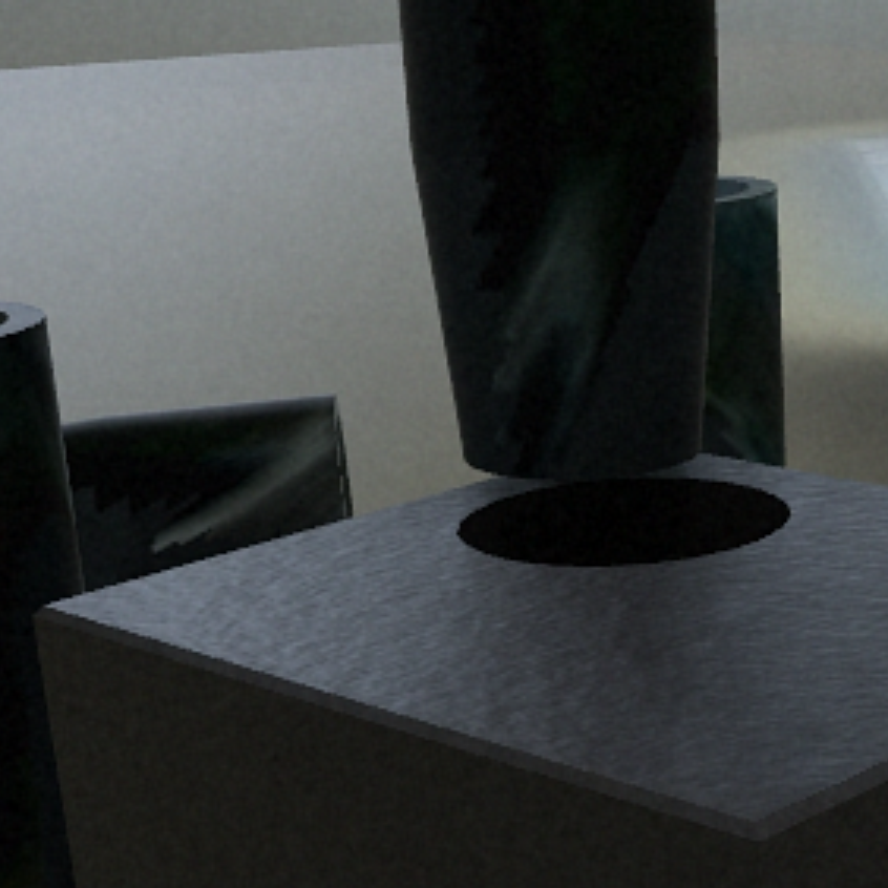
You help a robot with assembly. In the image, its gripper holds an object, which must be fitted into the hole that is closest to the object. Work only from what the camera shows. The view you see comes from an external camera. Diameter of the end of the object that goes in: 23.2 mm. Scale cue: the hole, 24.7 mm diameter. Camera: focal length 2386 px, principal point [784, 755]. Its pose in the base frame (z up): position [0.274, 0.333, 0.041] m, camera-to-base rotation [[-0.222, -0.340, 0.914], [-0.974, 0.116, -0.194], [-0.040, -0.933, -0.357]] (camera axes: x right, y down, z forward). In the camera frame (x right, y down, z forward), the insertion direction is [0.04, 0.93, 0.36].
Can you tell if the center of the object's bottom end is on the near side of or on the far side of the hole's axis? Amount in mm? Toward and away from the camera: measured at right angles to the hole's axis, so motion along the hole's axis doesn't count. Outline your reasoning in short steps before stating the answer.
Leading end at [583, 452], hole at [624, 519]
Gap along the axis ≈ 2.0 mm
Pushed straight in, it lands at [584, 477]
Its miss has a component of 44.3 px to the far side
Scale that way ≈ 3.28 px/mm
Offset = 44.3 / 3.28 = 13.5 mm
Answer: far side, 13.5 mm

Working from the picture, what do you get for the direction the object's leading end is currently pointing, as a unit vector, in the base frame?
[-0.01, 0.02, -1.00]

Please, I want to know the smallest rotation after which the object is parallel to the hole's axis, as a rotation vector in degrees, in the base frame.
[-1, 0, 0]

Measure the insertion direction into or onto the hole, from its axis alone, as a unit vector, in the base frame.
[0.00, 0.00, -1.00]

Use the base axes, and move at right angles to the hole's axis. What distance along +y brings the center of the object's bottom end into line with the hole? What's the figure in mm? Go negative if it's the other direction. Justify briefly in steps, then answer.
Move right ≈ 2.8 mm, along [-0.14, -0.99, 0.00]
Move to the far side ≈ -13.5 mm, along [0.99, -0.14, 0.00]
y: 2.8 × -0.99 + -13.5 × -0.14 = -0.9 mm
Answer: -0.9

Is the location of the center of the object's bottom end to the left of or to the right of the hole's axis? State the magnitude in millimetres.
left, 2.8 mm

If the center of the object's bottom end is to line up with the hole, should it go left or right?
right

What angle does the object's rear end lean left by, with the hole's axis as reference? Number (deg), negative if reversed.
-1

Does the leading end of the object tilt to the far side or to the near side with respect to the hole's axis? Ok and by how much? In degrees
near side, 1 degree
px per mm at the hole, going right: 13.5
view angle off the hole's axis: 75 degrees
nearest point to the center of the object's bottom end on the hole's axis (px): [622, 492]
